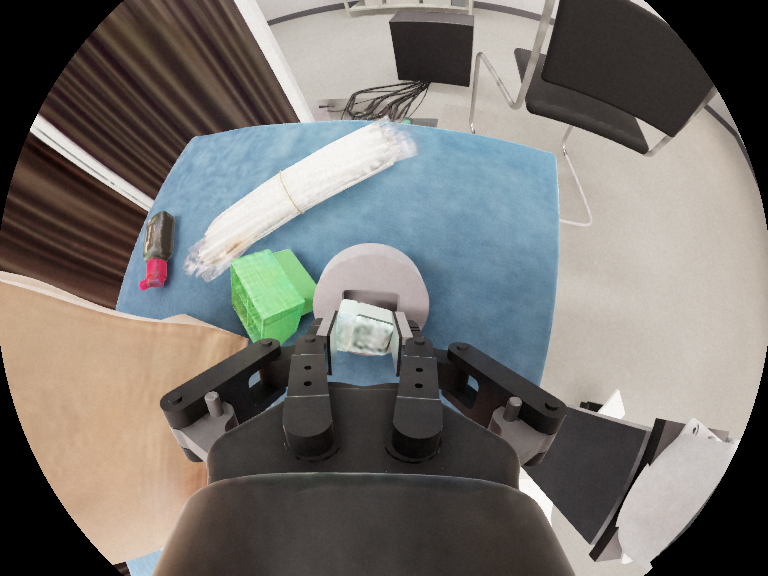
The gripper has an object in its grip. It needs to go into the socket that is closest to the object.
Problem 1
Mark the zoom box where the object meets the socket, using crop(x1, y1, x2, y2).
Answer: crop(280, 250, 430, 400)
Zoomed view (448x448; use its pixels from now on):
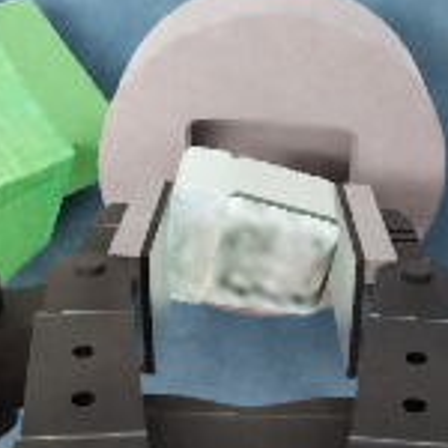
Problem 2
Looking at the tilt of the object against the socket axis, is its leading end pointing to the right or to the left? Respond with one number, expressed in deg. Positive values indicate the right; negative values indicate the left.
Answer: 0
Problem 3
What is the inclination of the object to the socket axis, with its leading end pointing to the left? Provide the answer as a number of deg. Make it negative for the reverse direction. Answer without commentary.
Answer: 0
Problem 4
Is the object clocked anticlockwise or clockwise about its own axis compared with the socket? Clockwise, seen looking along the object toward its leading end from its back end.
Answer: clockwise
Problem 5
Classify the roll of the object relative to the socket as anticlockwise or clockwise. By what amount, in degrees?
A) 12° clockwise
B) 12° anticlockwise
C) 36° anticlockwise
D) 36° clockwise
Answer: A
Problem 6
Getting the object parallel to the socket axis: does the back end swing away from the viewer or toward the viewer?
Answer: away
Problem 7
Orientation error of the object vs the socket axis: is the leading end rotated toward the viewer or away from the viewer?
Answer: away
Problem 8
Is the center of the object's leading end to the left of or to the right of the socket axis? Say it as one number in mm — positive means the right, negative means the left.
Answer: -4.4
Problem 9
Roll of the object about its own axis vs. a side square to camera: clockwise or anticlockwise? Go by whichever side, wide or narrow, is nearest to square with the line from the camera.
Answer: clockwise
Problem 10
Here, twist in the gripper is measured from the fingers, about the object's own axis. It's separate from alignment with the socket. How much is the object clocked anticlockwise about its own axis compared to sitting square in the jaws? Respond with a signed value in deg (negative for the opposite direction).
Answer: -11
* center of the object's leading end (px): x=251, y=210
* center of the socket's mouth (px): x=272, y=180
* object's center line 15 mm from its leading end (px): x=250, y=247
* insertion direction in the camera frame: [-0.04, -0.42, 0.91]
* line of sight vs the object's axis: 28°
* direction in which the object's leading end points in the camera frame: [-0.05, -0.36, 0.93]
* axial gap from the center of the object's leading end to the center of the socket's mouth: 12.5 mm
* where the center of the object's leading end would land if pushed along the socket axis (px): x=252, y=180
